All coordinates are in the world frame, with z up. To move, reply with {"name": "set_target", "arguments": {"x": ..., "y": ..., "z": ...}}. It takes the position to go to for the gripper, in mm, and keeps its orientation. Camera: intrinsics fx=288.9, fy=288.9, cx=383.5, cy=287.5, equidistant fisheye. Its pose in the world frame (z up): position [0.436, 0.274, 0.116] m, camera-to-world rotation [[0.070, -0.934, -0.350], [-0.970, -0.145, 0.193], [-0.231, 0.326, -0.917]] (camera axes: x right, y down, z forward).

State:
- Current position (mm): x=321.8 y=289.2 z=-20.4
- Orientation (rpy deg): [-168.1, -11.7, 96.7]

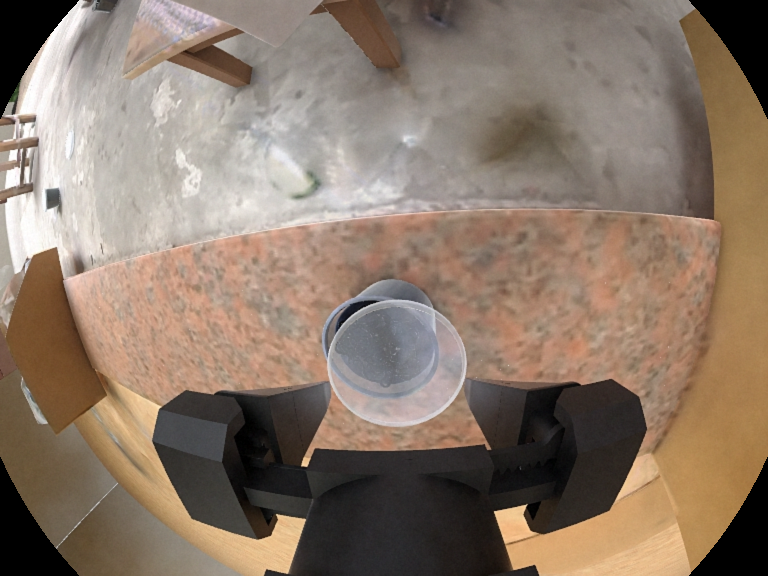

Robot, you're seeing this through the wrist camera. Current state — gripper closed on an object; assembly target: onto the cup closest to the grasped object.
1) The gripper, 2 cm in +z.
{"name": "set_target", "arguments": {"x": 321.8, "y": 289.2, "z": -0.4}}

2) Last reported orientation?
[-168.1, -11.7, 96.7]
